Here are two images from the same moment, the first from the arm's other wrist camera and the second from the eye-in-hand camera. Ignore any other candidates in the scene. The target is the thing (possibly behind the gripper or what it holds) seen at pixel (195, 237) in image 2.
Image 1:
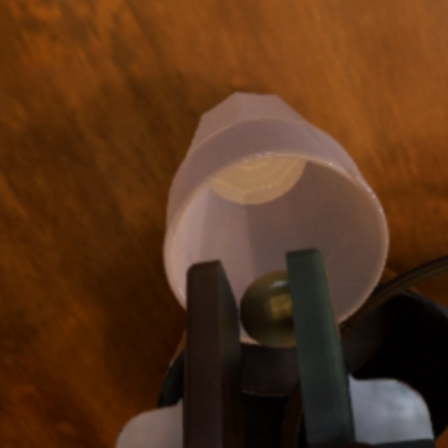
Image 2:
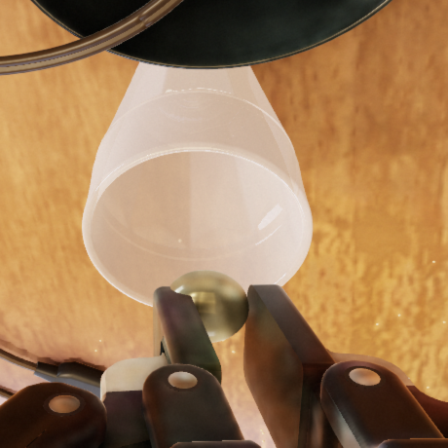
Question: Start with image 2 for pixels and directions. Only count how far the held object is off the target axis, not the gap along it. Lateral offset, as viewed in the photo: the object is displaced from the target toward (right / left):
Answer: Right
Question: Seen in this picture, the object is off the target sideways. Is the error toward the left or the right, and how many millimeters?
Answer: Toward the right, 1.9 mm
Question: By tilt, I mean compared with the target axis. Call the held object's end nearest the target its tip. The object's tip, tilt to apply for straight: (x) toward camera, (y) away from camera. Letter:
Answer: x
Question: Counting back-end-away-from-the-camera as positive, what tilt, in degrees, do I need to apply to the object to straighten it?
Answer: 3 degrees
